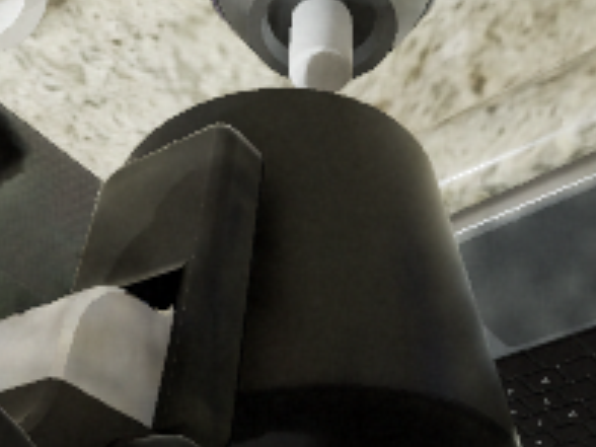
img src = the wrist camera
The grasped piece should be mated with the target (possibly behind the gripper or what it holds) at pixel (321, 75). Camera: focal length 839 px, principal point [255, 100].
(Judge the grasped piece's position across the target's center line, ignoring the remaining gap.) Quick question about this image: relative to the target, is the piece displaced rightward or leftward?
It's displaced leftward.

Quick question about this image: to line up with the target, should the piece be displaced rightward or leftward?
It should be displaced rightward.

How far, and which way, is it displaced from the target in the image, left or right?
7.0 mm left

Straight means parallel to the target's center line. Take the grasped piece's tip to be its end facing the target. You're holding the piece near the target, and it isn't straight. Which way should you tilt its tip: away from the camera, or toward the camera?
toward

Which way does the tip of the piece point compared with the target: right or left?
Left

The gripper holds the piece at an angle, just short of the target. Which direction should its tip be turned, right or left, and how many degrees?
Right, 7 degrees

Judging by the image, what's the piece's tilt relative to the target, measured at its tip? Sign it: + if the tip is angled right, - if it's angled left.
-7°
